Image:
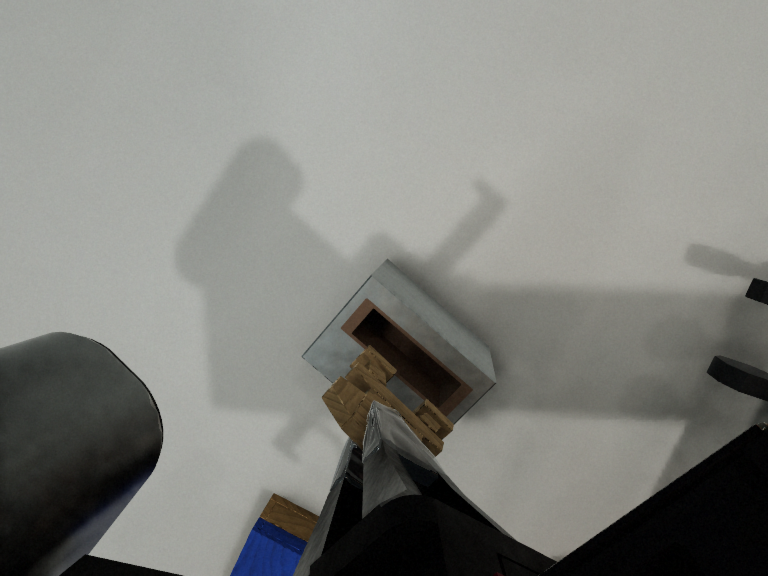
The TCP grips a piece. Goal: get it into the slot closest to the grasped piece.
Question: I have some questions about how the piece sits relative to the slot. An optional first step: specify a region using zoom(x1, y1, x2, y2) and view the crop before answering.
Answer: zoom(280, 240, 530, 490)
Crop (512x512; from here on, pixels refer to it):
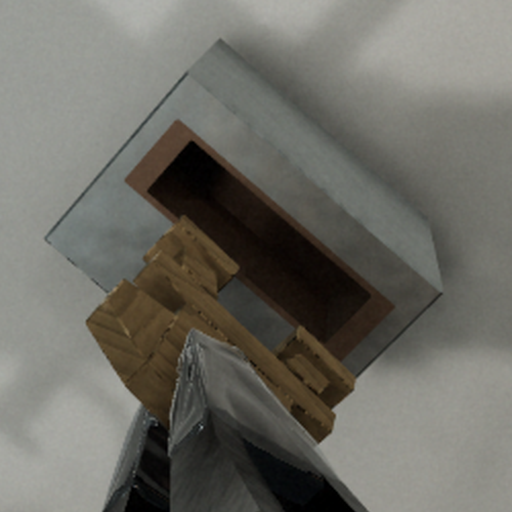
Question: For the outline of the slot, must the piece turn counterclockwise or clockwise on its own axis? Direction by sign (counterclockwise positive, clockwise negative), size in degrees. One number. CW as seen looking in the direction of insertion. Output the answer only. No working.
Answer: 2
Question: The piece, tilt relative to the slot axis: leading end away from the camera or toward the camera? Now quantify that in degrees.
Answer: Toward, 3°
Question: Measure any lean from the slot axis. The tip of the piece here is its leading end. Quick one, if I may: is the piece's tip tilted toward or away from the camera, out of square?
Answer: Toward
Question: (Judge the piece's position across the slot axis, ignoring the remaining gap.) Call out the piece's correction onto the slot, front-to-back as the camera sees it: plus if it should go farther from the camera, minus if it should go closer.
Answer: -7.7 mm
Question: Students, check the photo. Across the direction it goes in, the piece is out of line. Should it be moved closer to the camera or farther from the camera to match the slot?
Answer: Closer
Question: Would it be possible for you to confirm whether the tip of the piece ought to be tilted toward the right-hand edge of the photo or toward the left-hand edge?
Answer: It ought to be tilted toward the left-hand edge.
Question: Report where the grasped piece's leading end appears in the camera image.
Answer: (251, 312)
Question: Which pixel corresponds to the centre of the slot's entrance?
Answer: (258, 243)
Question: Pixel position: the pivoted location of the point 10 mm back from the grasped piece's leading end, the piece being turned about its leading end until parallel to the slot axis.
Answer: (246, 334)
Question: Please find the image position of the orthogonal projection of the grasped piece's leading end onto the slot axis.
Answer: (249, 273)
